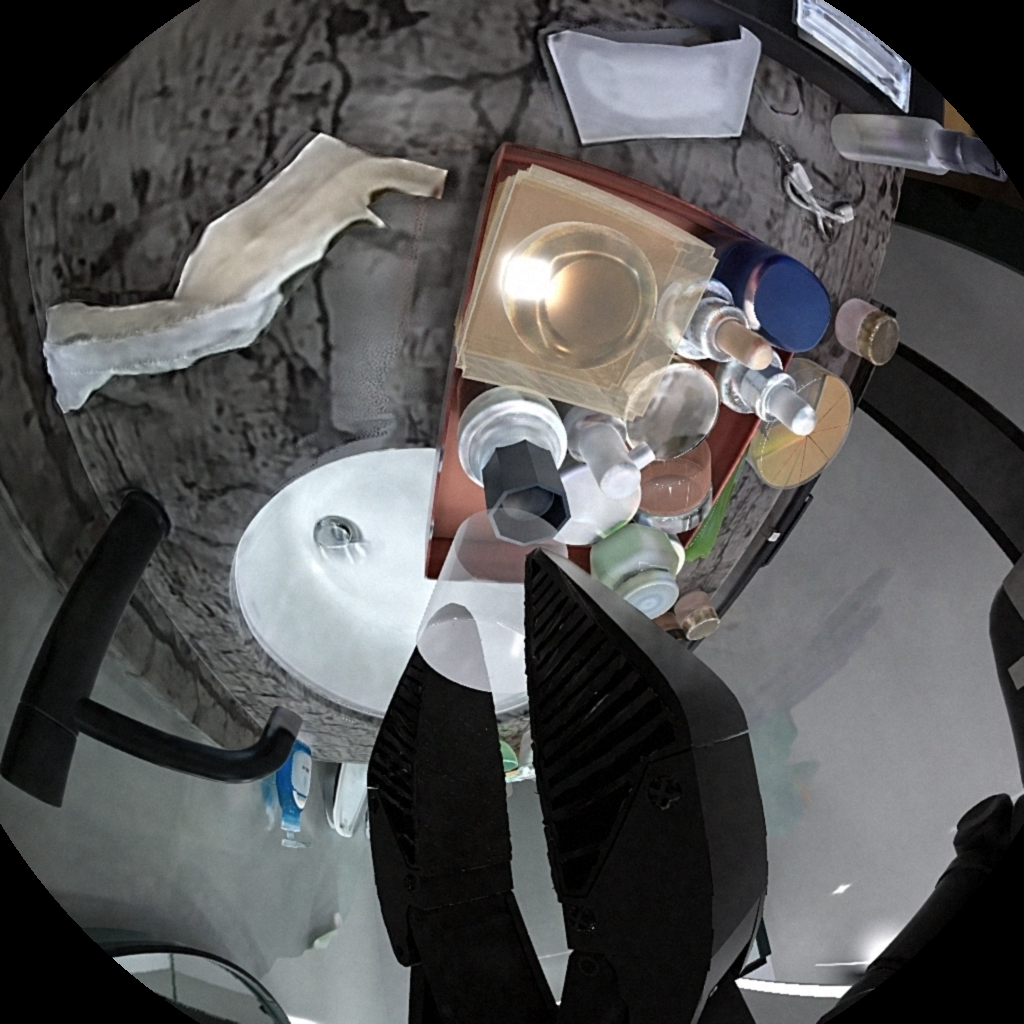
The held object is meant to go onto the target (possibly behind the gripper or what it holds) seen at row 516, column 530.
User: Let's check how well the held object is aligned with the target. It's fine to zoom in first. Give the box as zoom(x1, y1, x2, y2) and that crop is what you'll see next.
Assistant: zoom(370, 410, 650, 690)
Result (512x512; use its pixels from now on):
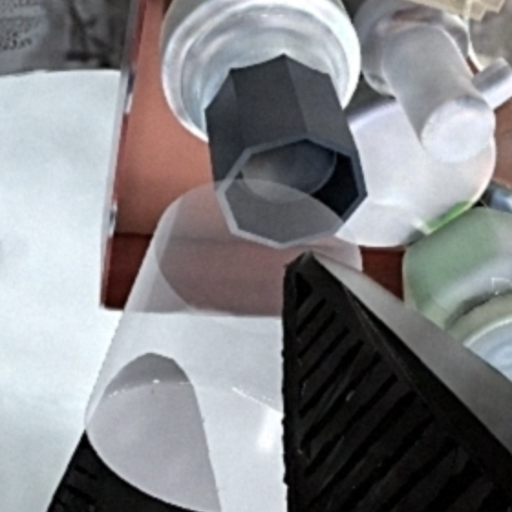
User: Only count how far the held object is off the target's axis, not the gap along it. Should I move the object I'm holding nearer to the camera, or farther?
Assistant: I should move it farther.
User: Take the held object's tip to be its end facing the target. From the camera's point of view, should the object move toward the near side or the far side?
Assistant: Toward the far side.
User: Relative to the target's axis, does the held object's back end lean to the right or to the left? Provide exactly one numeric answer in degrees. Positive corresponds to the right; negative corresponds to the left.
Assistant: -16.1
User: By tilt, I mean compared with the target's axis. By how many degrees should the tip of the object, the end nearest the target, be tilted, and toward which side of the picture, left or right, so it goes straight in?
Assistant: 16.1° to the left
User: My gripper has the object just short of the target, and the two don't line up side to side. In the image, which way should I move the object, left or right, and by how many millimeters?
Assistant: Right, 7.9 mm
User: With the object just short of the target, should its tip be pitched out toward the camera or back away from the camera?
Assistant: Out toward the camera
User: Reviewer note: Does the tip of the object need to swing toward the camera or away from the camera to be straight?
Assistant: The tip needs to swing 6.1° toward the camera.
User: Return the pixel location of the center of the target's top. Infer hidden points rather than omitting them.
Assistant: [293, 194]
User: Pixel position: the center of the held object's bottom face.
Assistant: [256, 263]
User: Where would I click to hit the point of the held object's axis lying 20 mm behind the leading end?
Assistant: [231, 368]
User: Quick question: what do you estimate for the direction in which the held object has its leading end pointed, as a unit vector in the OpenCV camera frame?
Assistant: [0.16, -0.61, 0.78]
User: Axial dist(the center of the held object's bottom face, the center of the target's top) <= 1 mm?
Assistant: no
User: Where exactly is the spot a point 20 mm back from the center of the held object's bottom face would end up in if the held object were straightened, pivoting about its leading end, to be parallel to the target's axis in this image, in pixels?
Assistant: [276, 373]
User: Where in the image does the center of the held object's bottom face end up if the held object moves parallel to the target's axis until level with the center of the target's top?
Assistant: [244, 192]
